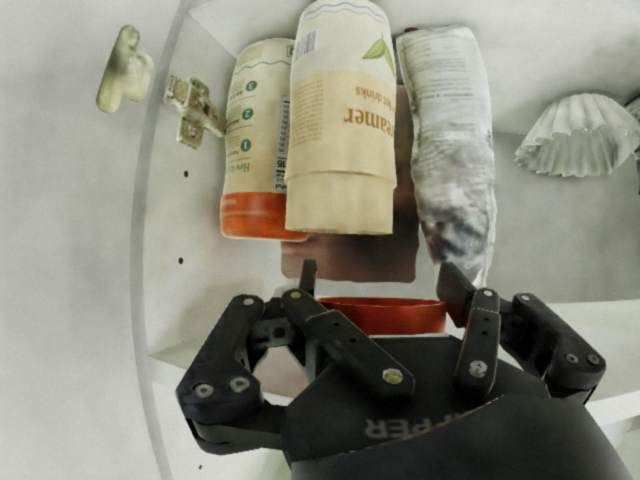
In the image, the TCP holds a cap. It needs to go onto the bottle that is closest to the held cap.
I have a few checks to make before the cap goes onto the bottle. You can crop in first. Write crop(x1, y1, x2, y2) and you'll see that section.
crop(200, 100, 570, 470)
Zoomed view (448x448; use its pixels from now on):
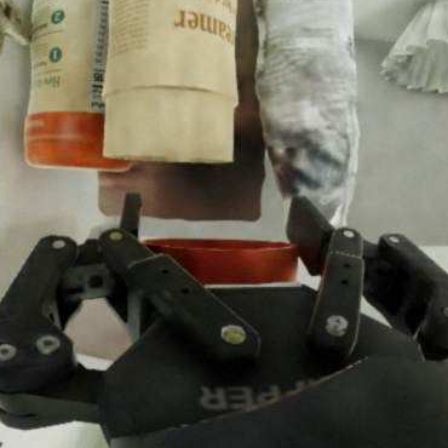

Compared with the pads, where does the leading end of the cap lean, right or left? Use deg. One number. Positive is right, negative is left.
1

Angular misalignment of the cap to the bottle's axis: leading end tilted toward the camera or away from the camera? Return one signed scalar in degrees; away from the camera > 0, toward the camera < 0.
7
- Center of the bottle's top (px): [168, 159]
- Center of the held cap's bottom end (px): [218, 243]
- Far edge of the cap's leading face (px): [213, 238]
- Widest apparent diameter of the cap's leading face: 160 px
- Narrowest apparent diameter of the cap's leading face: 11 px
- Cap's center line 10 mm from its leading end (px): [217, 264]
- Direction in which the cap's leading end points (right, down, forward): [0.04, -0.99, 0.14]
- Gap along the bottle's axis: 38.6 mm
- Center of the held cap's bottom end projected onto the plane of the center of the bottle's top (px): [222, 159]
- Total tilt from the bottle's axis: 7°
